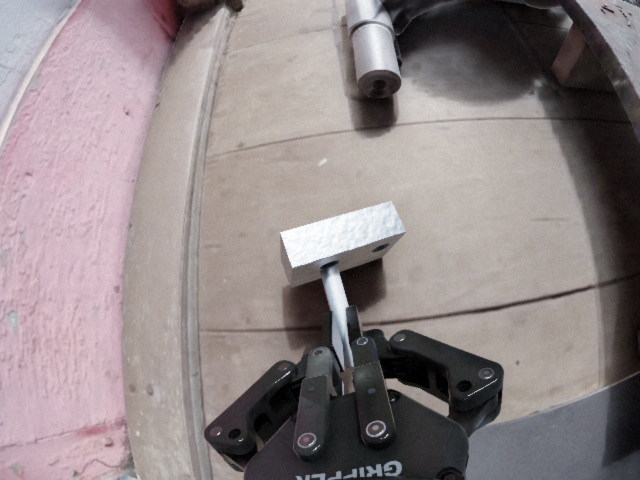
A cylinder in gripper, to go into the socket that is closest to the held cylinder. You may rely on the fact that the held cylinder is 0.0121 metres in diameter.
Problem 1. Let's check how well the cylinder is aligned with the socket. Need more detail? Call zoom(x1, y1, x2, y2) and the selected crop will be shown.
zoom(270, 230, 370, 330)
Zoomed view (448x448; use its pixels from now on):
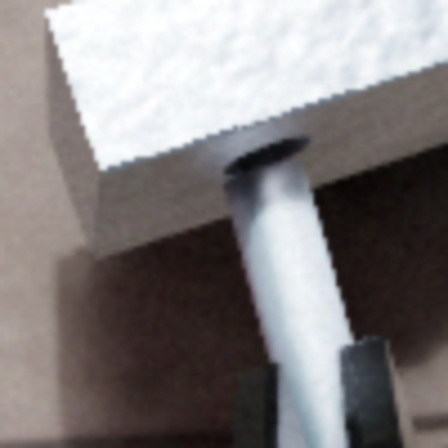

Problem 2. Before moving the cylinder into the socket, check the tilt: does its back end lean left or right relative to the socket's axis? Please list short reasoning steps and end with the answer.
Leading end at x=262, y=173
30 mm back along its center line: x=316, y=368
If it were straight, that would be at x=335, y=362
The difference has a component of 20.6 px left
At about 6.94 px/mm, that's 20.6 / 6.94 = 3.0 mm
Its back end leans asin(3.0 / 30) = 6° that way, so its leading end points right
Answer: Left

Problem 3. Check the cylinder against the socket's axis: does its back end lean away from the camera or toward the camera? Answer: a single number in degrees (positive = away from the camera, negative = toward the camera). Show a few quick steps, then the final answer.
If it were straight, the cylinder would be seen about 78° from end-on
It's seen about 80° from end-on
Its back end leans 80 - 78 = 2° away from the camera, so its leading end points toward the camera
Answer: 2

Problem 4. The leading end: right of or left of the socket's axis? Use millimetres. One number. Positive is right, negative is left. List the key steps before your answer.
Leading end at x=262, y=173, socket at x=267, y=156
Gap along the axis ≈ 2.1 mm
Pushed straight in, it lands at x=257, y=160
Its miss has a component of 10.8 px left
Scale that way ≈ 6.74 px/mm
Offset = 10.8 / 6.74 = 1.6 mm
Answer: -1.6

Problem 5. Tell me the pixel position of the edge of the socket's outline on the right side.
x=311, y=139

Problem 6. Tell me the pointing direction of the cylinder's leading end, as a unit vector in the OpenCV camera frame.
[-0.25, -0.93, 0.28]

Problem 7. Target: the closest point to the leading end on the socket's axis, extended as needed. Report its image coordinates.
x=272, y=169

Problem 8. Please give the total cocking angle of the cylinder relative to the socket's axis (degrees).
6
